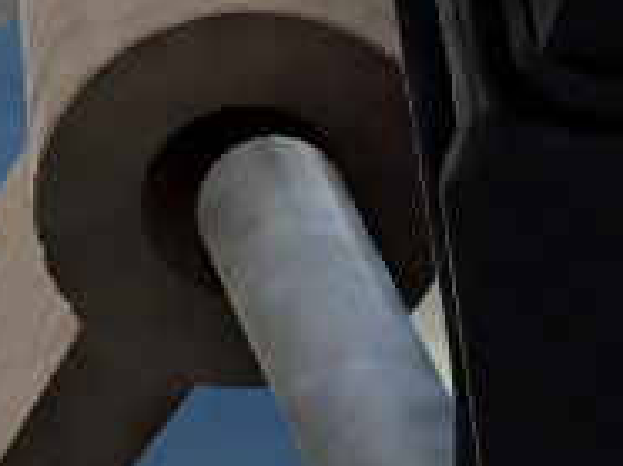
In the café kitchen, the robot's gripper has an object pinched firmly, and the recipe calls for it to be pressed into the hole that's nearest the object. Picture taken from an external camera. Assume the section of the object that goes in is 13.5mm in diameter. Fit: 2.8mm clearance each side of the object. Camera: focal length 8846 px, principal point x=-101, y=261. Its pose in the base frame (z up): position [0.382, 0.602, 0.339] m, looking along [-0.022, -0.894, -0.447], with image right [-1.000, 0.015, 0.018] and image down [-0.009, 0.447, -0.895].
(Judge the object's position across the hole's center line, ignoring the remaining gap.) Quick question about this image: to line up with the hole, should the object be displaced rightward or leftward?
It should be displaced leftward.
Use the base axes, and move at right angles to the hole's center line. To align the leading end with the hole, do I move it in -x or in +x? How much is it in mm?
+x, 2 mm
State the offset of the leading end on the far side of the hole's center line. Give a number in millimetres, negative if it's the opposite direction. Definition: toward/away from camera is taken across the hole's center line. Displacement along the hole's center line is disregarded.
-2
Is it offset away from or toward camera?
Toward
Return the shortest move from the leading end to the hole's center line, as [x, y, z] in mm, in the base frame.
[1.7, 0.0, -2.2]
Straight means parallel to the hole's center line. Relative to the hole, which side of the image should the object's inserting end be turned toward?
Right
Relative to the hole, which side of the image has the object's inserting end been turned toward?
Left
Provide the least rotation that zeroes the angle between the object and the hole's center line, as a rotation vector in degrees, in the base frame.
[-6, 0, -6]
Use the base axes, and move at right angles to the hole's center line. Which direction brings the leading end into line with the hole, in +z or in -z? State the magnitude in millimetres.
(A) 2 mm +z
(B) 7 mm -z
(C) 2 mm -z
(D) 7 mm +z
C
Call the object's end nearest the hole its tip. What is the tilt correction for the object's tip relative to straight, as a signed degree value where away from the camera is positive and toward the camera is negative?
-5°
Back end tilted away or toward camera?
toward
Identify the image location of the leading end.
x=268, y=203
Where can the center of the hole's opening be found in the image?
x=246, y=201
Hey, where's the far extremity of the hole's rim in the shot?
x=257, y=296
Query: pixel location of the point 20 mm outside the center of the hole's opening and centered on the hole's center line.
x=257, y=301
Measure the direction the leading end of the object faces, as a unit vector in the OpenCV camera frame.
[-0.13, -0.35, 0.93]
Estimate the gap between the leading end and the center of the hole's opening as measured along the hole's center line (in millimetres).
5 mm
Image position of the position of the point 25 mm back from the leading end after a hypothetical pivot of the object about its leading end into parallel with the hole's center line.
x=283, y=330
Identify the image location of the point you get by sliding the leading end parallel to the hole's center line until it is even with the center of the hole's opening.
x=266, y=180
